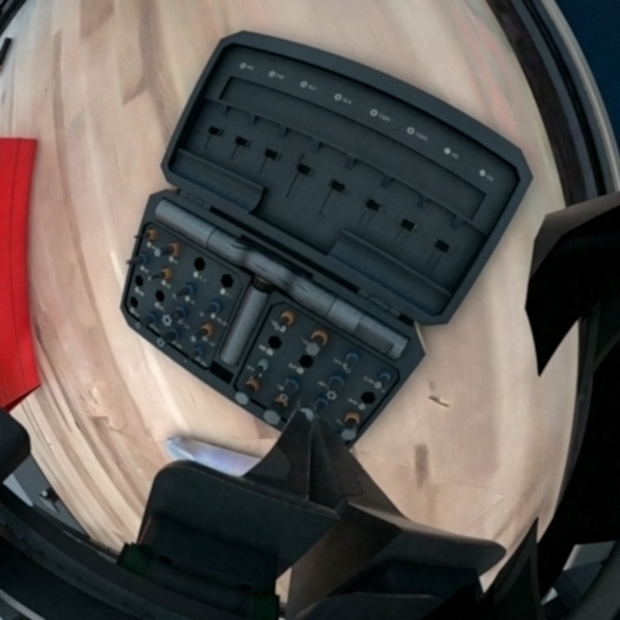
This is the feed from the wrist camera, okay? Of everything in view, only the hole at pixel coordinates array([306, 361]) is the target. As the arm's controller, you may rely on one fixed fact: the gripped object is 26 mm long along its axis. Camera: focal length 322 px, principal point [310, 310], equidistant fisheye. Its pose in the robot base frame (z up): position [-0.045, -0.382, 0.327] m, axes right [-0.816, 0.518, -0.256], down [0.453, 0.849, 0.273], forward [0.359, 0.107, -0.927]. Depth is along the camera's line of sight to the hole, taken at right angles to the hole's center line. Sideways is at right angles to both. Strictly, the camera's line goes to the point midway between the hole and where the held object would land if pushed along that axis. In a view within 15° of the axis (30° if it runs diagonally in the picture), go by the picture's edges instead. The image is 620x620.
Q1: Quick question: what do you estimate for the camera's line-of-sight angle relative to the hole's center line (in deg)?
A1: 29.7
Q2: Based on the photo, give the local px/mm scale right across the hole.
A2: 2.0
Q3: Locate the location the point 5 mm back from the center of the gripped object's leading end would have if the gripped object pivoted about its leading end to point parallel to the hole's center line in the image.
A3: [302, 406]
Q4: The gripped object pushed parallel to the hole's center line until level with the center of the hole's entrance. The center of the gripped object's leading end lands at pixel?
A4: [321, 368]
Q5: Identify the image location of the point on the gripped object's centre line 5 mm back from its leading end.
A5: [305, 407]
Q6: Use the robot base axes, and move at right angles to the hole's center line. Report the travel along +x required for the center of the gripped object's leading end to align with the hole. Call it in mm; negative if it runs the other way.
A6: 5.1
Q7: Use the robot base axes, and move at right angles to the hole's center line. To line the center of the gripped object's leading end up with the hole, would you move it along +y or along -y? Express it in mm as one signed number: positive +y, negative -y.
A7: -6.9
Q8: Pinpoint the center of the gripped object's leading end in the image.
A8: [305, 399]
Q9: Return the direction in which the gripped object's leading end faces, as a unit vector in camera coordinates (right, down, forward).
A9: [0.01, -0.36, 0.93]
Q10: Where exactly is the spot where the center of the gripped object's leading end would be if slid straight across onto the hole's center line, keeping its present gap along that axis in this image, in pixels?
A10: [287, 390]
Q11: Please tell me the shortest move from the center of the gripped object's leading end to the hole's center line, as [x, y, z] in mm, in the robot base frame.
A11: [5.1, -6.9, 0.0]
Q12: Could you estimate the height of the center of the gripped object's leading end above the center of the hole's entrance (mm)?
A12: 29.1
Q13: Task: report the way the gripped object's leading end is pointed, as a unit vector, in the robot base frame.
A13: [0.16, -0.20, -0.97]
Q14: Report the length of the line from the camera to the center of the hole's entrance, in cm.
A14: 15.8 cm
